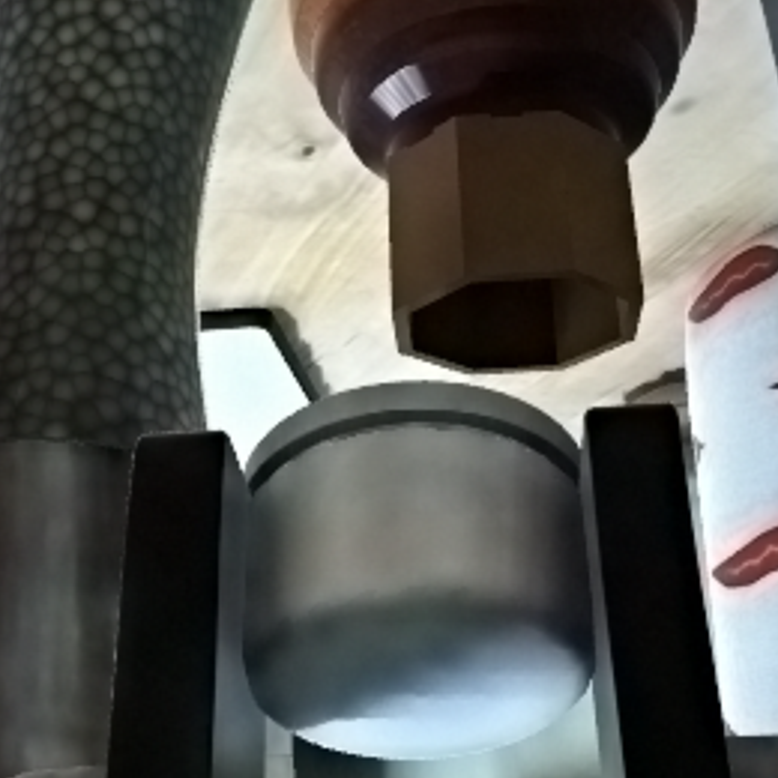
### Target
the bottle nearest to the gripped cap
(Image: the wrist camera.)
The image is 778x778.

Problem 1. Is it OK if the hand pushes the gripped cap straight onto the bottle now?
No. Swing the gripped cap's back end 20 degrees farther from the camera, pivoting on its leading end. Shift the gripped cap 10.0 mm right and 3.7 mm farther from the camera. Then slide it straight on.
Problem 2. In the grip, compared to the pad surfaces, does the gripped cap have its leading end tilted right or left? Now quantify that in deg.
0 degrees
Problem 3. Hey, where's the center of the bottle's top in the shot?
[517, 326]
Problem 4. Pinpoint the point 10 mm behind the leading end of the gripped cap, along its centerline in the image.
[418, 590]
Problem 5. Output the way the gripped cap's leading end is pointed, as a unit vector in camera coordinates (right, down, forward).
[-0.03, -0.65, 0.76]
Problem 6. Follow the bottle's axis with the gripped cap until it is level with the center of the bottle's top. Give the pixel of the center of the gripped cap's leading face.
[409, 316]
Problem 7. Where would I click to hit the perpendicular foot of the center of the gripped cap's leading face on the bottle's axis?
[530, 499]
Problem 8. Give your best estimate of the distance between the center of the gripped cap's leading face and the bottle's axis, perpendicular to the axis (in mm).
10.6
